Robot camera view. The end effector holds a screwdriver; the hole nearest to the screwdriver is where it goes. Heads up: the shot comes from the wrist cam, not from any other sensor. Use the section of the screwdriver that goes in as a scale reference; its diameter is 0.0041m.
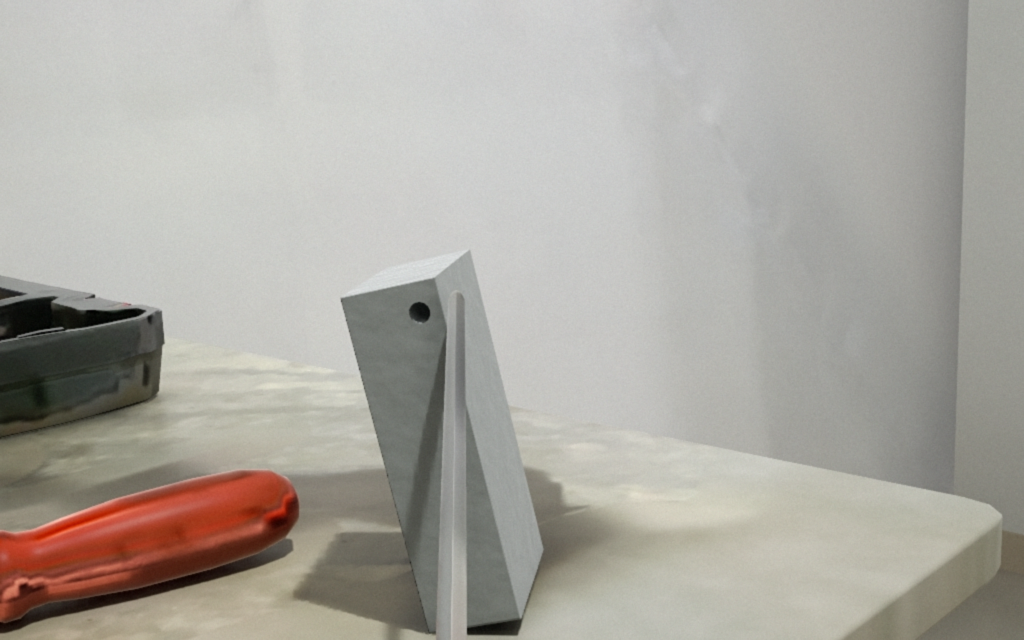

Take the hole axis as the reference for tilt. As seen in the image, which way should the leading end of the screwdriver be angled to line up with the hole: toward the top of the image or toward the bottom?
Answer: bottom
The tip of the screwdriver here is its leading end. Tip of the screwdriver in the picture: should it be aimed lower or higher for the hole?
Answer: lower
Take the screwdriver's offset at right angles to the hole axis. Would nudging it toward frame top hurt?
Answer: Yes
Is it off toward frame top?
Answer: Yes
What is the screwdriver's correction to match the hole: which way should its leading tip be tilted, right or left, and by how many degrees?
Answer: Right, 11 degrees
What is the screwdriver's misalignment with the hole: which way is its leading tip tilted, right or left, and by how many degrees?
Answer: Left, 11 degrees
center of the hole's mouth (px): [419, 312]
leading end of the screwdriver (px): [456, 292]
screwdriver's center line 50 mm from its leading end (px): [455, 368]
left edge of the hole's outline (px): [408, 312]
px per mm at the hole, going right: 3.9
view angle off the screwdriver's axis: 18°
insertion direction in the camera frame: [0.15, -0.20, 0.97]
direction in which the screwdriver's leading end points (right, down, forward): [-0.04, -0.33, 0.94]
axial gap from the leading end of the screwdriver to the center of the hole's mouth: 1.6 mm
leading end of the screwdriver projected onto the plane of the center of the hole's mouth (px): [457, 291]
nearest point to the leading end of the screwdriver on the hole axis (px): [418, 314]
